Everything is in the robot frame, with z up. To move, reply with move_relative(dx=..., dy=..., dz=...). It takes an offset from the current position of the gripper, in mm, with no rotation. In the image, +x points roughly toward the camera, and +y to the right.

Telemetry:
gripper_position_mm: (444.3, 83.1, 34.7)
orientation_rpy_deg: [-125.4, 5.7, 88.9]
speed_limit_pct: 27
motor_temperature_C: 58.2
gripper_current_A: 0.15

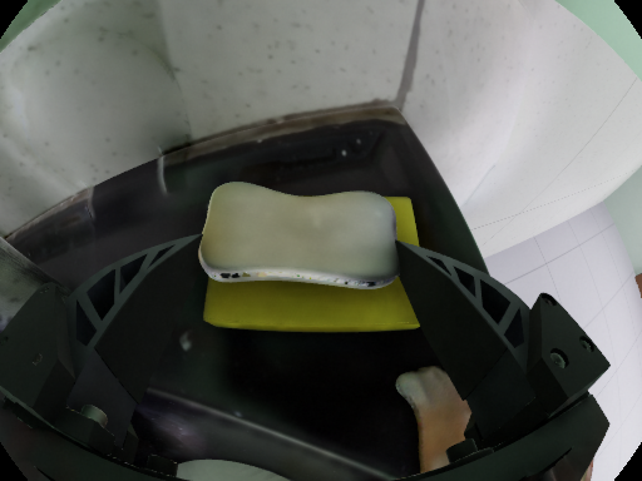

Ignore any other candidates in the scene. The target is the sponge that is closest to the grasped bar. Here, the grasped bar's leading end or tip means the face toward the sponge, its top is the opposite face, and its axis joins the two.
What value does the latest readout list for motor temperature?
58.2 C

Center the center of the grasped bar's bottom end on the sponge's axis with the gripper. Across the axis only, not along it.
move_relative(dx=3.0, dy=5.9, dz=0.0)

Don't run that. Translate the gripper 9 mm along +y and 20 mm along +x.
move_relative(dx=20.0, dy=9.0, dz=0.0)
